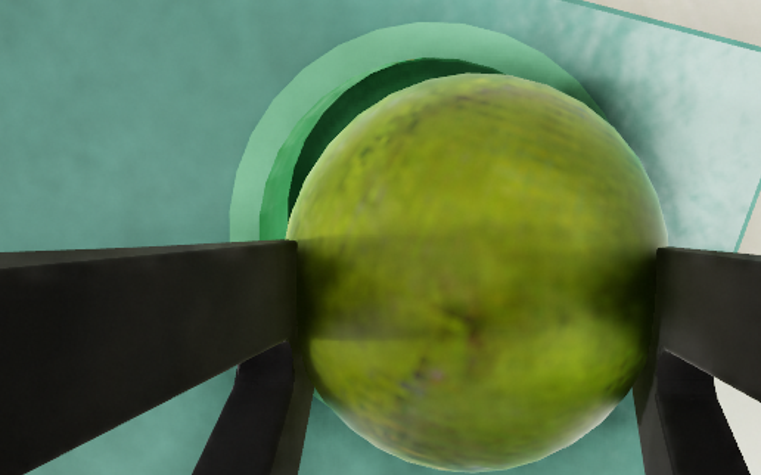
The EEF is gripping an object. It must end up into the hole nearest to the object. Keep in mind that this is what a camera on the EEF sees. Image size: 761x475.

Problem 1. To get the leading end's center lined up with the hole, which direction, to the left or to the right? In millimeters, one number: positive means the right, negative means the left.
-6.3
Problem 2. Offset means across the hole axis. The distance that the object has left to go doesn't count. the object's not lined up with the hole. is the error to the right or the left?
to the right
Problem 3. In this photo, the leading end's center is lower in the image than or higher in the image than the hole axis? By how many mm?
lower, 1.1 mm
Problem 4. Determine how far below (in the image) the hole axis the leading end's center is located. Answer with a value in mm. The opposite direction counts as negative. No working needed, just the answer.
+1.1
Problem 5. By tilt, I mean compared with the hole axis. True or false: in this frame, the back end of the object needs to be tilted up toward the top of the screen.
True
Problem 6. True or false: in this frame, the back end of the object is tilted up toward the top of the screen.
False
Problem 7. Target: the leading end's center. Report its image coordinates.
[473, 272]
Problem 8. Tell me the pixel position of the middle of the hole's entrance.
[428, 243]
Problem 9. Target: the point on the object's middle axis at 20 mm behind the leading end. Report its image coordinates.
[463, 340]
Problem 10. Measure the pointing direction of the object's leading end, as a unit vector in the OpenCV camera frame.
[0.09, -0.31, 0.95]
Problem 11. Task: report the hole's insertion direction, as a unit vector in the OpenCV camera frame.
[0.09, -0.26, 0.96]
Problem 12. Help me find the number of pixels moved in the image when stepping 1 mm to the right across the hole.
7.6
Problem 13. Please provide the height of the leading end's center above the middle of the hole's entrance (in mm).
9.1 mm
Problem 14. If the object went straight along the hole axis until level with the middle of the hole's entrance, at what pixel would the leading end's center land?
[477, 252]
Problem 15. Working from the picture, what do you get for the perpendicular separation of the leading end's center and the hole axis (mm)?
6.4 mm
